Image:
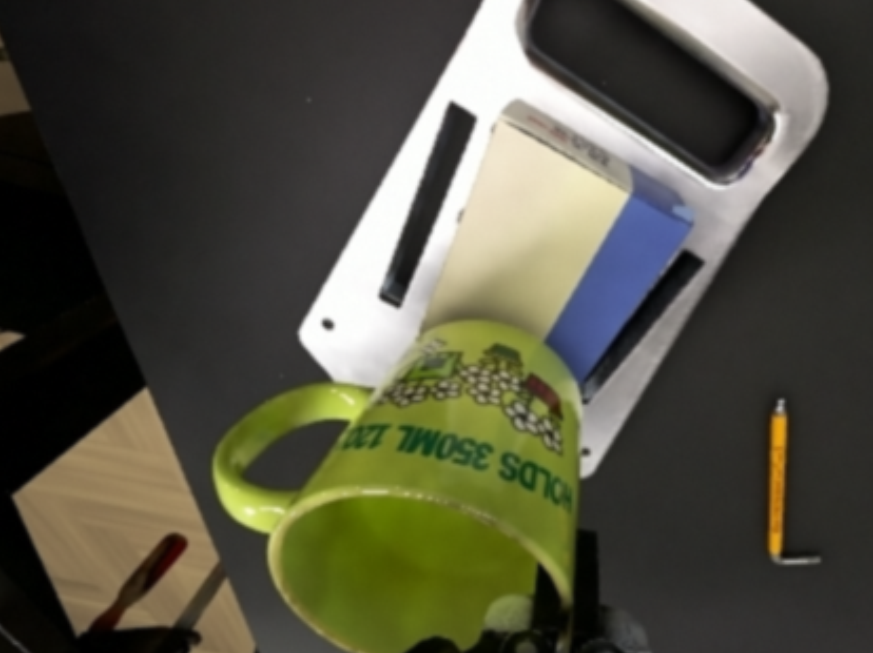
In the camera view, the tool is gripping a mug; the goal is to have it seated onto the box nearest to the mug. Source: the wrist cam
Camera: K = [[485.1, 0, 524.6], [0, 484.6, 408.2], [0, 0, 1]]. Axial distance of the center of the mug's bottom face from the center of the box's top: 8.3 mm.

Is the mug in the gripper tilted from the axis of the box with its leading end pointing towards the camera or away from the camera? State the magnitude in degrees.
4° away
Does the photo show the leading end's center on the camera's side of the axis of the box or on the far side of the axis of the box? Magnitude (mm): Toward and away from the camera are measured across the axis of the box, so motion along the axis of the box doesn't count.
1.2 mm to the far side
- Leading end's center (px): (486, 407)
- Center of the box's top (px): (483, 391)
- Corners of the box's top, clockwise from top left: (499, 107), (699, 220), (474, 537), (357, 491)
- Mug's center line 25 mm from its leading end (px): (473, 442)
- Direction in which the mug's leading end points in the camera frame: [0.13, -0.56, 0.82]
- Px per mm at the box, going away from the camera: 1.7
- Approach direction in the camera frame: [0.13, -0.62, 0.77]
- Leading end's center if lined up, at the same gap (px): (479, 403)
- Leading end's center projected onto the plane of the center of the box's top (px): (489, 395)
